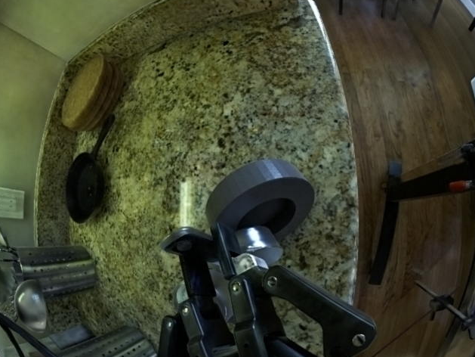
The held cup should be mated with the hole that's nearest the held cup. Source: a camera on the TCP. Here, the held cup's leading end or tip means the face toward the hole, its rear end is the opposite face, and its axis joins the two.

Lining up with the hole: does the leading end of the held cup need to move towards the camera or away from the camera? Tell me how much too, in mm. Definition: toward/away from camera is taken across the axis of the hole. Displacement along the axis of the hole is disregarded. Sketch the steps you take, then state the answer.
Leading end at [244, 241], hole at [267, 221]
Gap along the axis ≈ 4.8 mm
Pushed straight in, it lands at [242, 237]
Its miss has a component of 3.3 px away from the camera
Scale that way ≈ 0.51 px/mm
Offset = 3.3 / 0.51 = 6.5 mm
Answer: 6.5 mm towards
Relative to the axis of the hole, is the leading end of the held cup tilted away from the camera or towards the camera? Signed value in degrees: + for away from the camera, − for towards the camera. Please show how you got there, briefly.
Leading end at [244, 241]
10 mm back along its center line: [247, 249]
If it were straight, that would be at [247, 249]
The difference has a component of 0.2 px away from the camera
At about 0.46 px/mm, that's 0.2 / 0.46 = 0.4 mm
Its rear end leans asin(0.4 / 10) = 2° that way, so its leading end points towards the camera
Answer: -2
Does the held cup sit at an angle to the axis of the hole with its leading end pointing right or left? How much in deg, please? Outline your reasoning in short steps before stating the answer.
Leading end at [244, 241]
10 mm back along its center line: [247, 249]
If it were straight, that would be at [247, 249]
The difference has a component of 0.2 px left
At about 1.06 px/mm, that's 0.2 / 1.06 = 0.2 mm
Its rear end leans asin(0.2 / 10) = 1° that way, so its leading end points right
Answer: 1 degree right
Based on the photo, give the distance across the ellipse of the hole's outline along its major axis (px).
65
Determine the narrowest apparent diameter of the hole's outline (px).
33
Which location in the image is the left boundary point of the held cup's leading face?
[219, 252]
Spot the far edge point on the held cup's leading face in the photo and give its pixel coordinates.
[250, 250]
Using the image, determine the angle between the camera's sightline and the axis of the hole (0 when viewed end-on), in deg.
59
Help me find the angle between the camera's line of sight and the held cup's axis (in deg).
65
